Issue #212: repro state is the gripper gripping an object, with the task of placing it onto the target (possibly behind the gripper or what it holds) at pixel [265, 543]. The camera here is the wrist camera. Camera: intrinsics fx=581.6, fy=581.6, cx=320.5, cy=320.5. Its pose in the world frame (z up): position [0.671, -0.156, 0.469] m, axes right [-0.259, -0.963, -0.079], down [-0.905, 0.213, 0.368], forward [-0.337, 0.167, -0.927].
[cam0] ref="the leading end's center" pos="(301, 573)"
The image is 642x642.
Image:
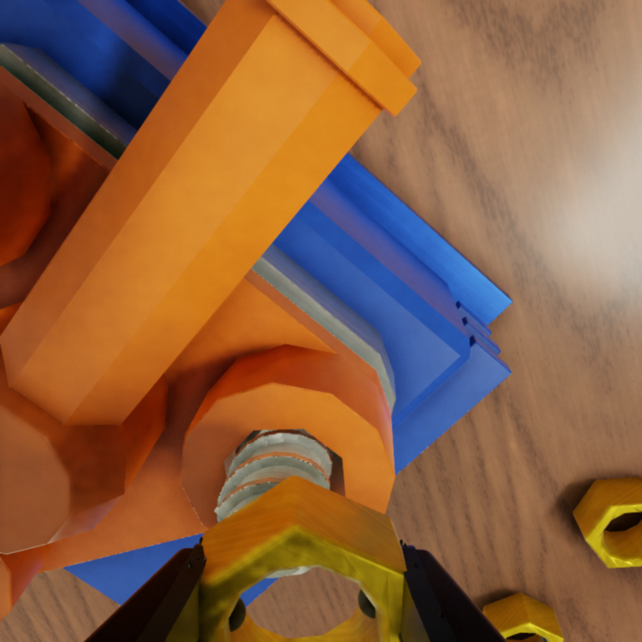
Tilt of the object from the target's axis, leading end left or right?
Left
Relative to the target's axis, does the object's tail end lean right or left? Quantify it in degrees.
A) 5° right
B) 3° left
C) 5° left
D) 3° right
A
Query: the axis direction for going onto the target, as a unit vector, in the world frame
[0.00, 0.00, -1.00]
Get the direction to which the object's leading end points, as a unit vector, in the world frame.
[-0.17, 0.18, -0.97]
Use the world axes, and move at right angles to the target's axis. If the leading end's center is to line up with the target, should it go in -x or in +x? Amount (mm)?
2.0 mm +x
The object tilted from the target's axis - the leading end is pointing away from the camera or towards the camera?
Away
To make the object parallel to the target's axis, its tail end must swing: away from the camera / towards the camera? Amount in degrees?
13° away
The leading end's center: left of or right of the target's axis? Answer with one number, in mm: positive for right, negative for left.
6.7
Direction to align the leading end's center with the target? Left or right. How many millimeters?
6.7 mm left
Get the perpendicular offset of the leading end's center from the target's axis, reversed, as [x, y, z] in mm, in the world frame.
[2.0, 6.5, 0.0]
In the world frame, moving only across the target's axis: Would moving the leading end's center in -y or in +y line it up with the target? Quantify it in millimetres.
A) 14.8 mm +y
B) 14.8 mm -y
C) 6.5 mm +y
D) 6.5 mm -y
C
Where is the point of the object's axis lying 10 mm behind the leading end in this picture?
(302, 615)
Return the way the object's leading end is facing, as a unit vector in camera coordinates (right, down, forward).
[-0.05, -0.17, 0.98]
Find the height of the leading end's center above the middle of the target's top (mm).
5.8
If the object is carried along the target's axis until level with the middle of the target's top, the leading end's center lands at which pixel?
(304, 547)
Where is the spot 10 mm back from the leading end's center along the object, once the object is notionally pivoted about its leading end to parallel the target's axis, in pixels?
(293, 627)
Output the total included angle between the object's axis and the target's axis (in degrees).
14
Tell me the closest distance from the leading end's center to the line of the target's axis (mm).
6.8
